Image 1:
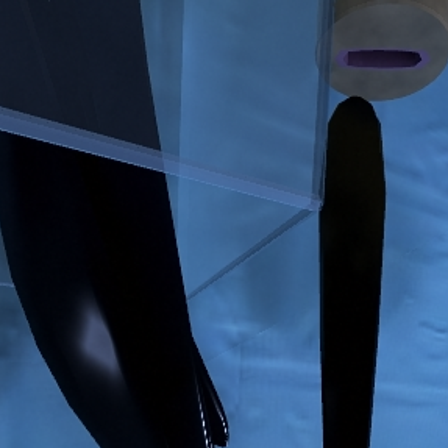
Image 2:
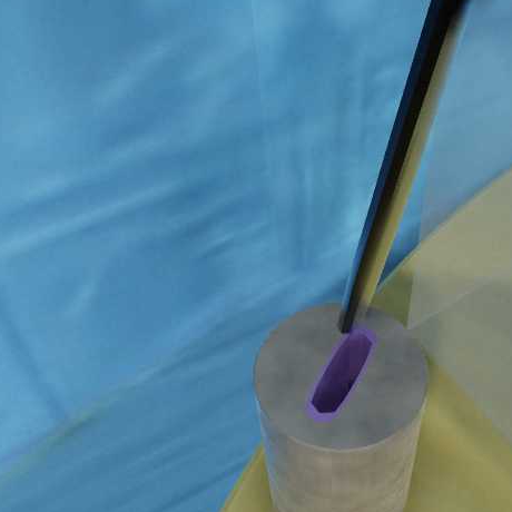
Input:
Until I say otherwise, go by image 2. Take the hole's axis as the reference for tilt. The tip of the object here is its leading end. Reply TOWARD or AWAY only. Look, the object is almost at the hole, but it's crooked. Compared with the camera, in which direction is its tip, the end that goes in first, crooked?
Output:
AWAY

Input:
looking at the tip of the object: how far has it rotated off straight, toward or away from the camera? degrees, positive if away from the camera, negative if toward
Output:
+3°

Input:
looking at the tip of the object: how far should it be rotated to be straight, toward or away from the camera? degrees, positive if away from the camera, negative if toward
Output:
-3°

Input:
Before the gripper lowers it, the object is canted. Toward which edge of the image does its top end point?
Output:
Right

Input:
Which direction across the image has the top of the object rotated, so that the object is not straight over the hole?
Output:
Right

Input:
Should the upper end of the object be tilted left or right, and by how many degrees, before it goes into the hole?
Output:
Left, 8 degrees

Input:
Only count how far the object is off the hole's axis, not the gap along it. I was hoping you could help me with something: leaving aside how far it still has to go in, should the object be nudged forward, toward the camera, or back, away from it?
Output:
forward

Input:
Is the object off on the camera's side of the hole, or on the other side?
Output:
the other side

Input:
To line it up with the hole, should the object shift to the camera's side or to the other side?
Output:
the camera's side

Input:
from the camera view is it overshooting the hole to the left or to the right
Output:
to the right

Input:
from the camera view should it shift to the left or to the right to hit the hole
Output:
to the left
